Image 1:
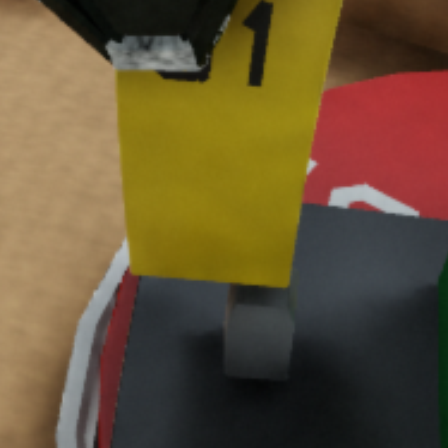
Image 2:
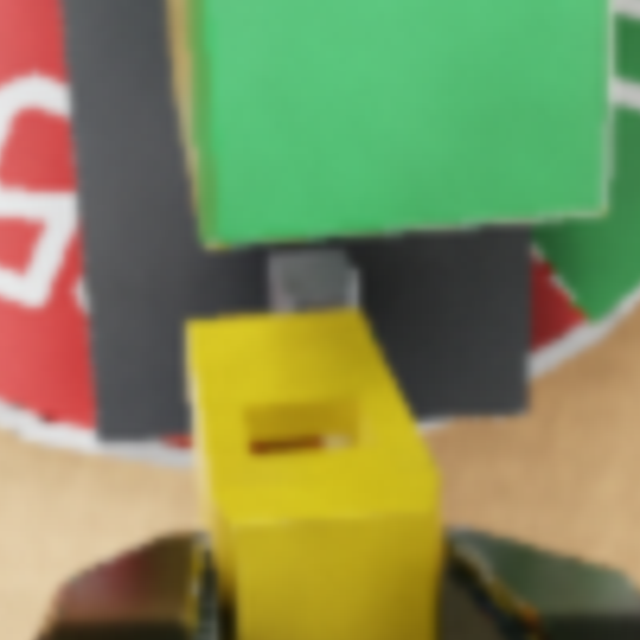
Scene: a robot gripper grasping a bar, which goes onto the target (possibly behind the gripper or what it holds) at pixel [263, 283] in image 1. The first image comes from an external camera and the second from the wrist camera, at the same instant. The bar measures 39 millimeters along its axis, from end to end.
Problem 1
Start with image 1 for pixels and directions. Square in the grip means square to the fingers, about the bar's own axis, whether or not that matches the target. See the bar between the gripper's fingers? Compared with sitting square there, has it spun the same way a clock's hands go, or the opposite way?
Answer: It has spun the opposite way to a clock's hands, by 2°.

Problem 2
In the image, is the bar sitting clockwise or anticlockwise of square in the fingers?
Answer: anticlockwise

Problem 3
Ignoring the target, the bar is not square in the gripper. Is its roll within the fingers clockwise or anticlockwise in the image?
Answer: Anticlockwise

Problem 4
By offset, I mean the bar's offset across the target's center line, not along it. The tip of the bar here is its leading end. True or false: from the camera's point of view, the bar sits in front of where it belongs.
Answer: False

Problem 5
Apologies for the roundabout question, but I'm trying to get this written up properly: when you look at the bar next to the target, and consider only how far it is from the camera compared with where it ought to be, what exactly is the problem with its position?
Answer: It's too far from the camera

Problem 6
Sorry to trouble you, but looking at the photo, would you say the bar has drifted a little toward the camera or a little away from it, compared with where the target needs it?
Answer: away

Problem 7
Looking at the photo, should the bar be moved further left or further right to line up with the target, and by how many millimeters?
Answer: Further right, 4.3 mm

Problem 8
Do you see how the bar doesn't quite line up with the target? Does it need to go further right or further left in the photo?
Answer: It needs to go further right.
